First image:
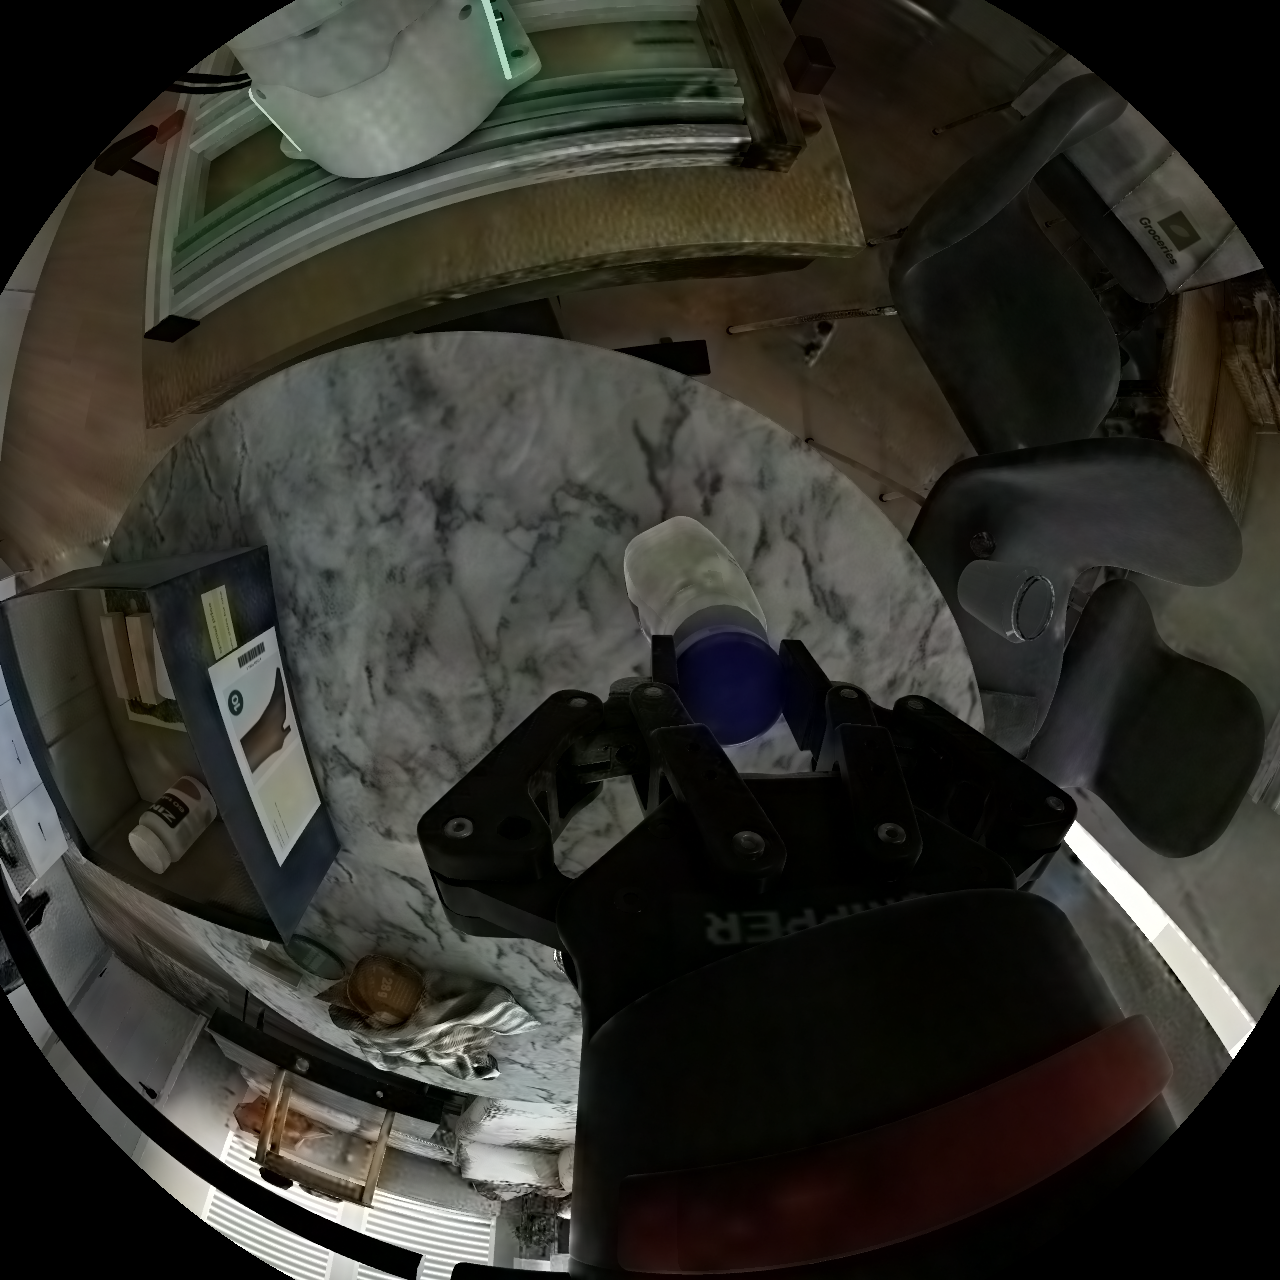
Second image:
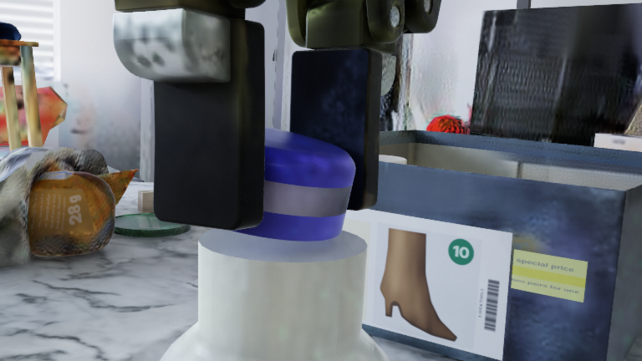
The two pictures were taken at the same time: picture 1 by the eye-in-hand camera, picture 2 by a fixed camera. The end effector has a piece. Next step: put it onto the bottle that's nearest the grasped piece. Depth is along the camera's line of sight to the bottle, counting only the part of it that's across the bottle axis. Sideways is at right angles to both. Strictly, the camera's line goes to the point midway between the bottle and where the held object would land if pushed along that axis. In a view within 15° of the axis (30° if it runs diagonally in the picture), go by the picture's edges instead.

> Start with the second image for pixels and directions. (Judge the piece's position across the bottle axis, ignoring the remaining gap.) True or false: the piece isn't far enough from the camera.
False

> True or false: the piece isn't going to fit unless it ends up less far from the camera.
True

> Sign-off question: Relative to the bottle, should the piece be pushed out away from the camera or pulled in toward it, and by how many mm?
In toward the camera, 4 mm

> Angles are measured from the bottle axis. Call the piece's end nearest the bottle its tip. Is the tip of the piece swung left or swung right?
It's swung left.

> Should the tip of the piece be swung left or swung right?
It should be swung right.

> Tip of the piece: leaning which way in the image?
Left

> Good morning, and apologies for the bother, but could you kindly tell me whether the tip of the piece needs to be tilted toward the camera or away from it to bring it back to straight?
Toward

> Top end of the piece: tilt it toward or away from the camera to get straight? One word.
away

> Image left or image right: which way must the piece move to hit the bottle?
Image right

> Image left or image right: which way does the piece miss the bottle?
Image left
